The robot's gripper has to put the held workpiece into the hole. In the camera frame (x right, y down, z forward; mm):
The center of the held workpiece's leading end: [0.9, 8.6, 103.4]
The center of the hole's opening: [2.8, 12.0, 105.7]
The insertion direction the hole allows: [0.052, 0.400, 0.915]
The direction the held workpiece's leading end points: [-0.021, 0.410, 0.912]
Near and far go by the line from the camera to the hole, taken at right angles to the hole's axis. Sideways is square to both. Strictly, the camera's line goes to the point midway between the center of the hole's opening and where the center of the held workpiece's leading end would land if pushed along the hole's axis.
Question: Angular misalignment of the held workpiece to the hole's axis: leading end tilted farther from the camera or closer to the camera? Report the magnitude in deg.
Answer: closer, 0.2°
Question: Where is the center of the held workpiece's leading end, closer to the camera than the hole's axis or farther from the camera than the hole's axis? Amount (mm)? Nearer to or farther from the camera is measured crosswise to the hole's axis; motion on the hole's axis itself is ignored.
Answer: farther, 2 mm
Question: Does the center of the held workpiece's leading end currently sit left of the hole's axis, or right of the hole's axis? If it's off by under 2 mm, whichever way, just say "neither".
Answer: neither
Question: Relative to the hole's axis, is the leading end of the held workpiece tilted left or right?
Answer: left
